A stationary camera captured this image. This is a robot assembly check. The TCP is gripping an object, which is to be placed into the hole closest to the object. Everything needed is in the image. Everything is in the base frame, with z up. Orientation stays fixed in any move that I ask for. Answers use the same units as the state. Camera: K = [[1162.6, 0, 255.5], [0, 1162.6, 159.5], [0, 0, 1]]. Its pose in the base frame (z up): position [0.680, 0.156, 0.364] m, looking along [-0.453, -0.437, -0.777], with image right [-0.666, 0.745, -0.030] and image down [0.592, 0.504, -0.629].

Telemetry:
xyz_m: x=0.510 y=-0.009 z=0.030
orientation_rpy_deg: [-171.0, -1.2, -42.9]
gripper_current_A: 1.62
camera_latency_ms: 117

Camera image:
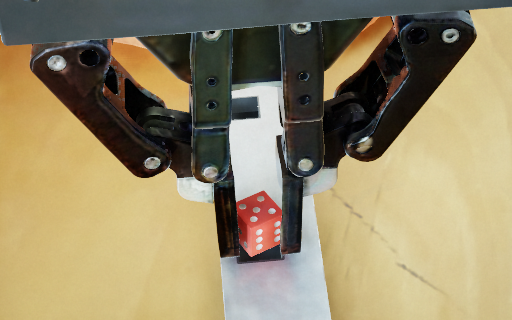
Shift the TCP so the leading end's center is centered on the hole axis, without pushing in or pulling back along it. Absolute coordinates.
x=0.510 y=-0.009 z=0.030
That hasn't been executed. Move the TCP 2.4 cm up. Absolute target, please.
x=0.510 y=-0.009 z=0.054
